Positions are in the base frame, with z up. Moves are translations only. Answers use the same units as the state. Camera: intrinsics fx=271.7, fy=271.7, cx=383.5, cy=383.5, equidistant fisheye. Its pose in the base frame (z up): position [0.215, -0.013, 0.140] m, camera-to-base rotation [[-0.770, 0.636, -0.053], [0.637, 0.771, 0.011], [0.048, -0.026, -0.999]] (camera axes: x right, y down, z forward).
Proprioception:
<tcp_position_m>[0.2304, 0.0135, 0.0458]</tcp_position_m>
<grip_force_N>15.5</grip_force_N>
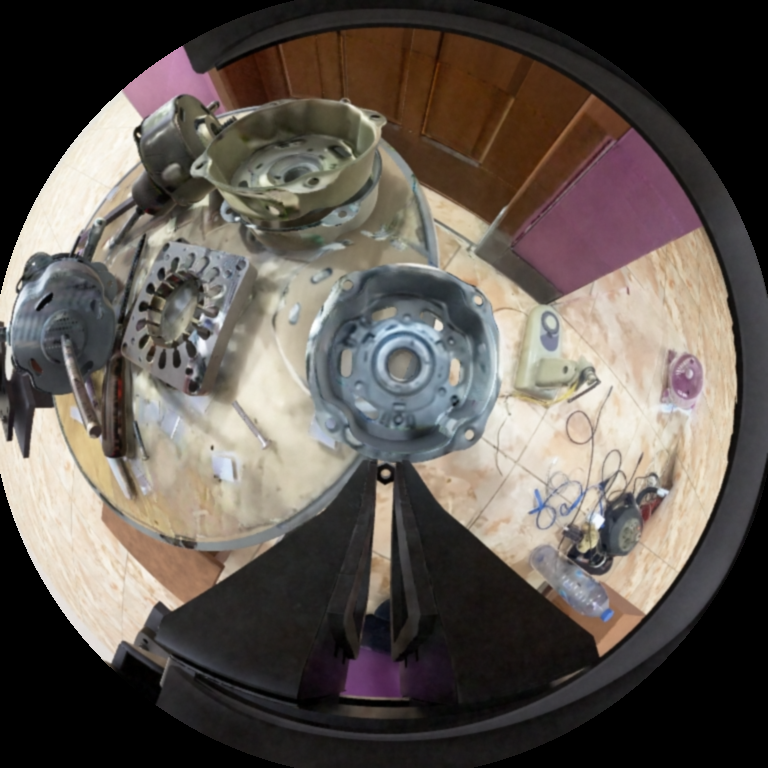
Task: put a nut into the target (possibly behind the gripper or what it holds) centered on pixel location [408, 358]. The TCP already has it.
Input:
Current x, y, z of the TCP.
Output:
[0.2304, 0.0135, 0.0458]
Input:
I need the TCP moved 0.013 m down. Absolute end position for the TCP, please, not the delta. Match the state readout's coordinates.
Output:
[0.2304, 0.0135, 0.0328]
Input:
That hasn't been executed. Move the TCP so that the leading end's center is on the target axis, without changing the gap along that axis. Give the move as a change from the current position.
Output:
[-0.0359, -0.0266, 0.0000]
